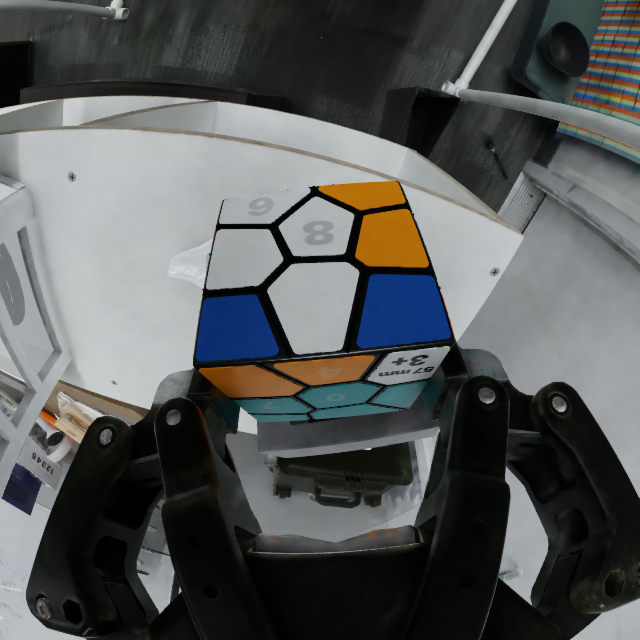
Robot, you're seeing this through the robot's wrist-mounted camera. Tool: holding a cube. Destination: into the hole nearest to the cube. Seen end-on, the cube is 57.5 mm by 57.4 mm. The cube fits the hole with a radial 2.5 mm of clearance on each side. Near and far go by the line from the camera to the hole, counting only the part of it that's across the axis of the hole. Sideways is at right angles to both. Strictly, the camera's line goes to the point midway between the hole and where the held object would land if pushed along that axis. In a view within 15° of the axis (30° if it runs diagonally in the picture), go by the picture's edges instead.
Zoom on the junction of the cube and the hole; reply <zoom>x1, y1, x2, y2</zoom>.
<zoom>140, 120, 510, 490</zoom>
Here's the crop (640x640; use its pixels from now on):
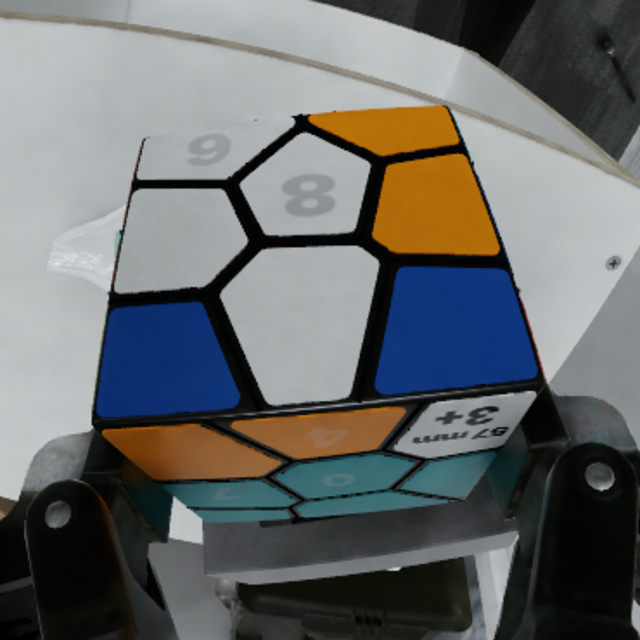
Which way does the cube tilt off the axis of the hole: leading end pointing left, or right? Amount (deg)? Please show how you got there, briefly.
Leading end at (324, 395)
50 mm back along its center line: (306, 258)
If it were straight, that would be at (248, 270)
The difference has a component of 55.6 px right
At about 6.45 px/mm, that's 55.6 / 6.45 = 8.6 mm
Its tail end leans asin(8.6 / 50) = 10° that way, so its leading end points left
Answer: Left, 10°
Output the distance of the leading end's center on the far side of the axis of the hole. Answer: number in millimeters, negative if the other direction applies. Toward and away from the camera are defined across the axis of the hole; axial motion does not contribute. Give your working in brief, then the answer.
Leading end at (324, 395), hole at (350, 414)
Gap along the axis ≈ 39.4 mm
Pushed straight in, it lands at (356, 446)
Its miss has a component of 30.7 px towards the camera
Scale that way ≈ 3.05 px/mm
Offset = 30.7 / 3.05 = 10.1 mm
Answer: -10.1
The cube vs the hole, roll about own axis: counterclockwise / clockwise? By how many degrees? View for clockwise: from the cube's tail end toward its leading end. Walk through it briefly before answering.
Across its leading end, its midline runs from (204, 406) to (446, 383)
Matched to the hole, that would run from (204, 408) to (445, 381)
So it's rolled about 1° clockwise
Answer: Clockwise, 1°
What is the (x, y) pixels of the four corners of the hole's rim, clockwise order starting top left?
(250, 347), (431, 308), (471, 494), (259, 528)
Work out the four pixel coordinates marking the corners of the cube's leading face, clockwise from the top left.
(208, 306), (425, 285), (467, 501), (203, 524)
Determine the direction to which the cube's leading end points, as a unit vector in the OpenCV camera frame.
[0.08, 0.50, 0.86]
